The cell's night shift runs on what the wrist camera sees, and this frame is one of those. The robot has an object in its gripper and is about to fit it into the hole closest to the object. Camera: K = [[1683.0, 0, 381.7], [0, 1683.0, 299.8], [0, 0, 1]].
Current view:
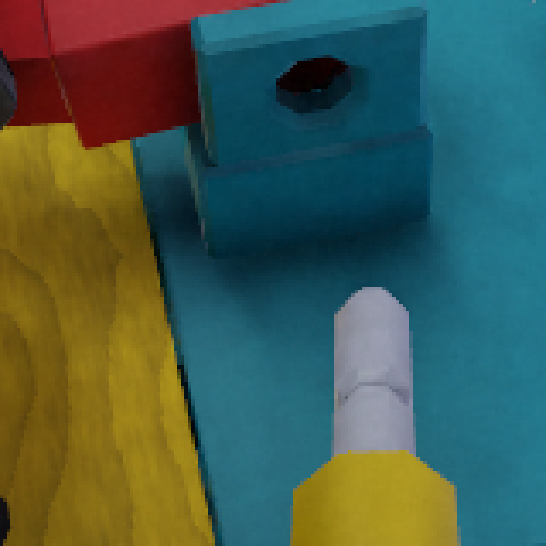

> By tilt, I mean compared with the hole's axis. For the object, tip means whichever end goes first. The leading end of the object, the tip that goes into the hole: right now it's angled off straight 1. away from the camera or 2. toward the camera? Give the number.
1
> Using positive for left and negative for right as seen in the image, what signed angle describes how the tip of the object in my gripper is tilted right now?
-8°
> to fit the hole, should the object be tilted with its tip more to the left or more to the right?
left
